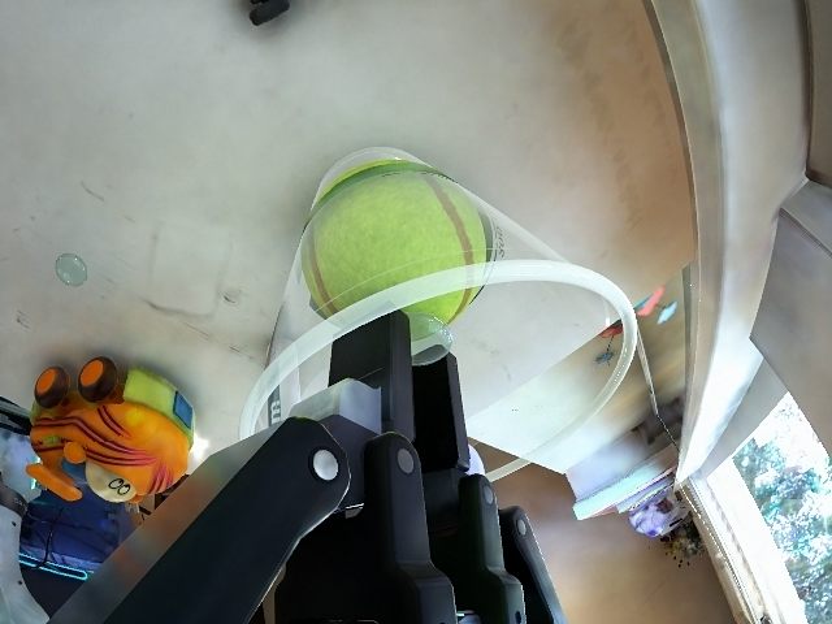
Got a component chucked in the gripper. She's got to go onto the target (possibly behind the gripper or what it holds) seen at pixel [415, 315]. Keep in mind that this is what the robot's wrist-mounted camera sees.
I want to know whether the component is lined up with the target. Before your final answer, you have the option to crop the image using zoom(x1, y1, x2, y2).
zoom(360, 250, 490, 380)
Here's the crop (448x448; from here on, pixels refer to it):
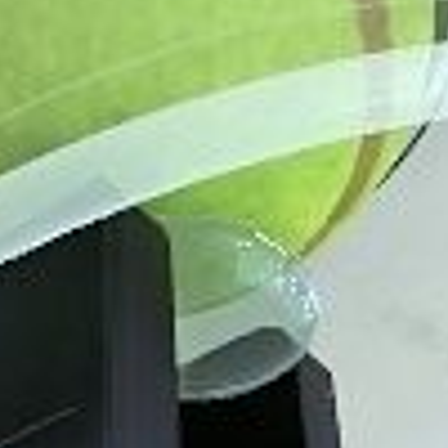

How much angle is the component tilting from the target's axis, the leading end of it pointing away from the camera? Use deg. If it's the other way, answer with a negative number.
-1

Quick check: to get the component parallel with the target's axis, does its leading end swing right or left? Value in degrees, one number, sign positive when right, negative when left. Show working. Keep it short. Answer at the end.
Leading end at (191, 282)
10 mm back along its center line: (187, 385)
If it were straight, that would be at (223, 376)
The difference has a component of 37.2 px left
At about 13.05 px/mm, that's 37.2 / 13.05 = 2.9 mm
Its rear end leans asin(2.9 / 10) = 17° that way, so its leading end points right
Final answer: -17

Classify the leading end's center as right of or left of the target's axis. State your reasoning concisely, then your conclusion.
Leading end at (191, 282), target at (192, 225)
Gap along the axis ≈ 6.2 mm
Pushed straight on, it lands at (173, 229)
Its miss has a component of 18.5 px left
Scale that way ≈ 11.83 px/mm
Offset = 18.5 / 11.83 = 1.6 mm
Final answer: left
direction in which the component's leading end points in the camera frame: [0.03, -0.76, 0.65]
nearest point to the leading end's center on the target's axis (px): (210, 278)
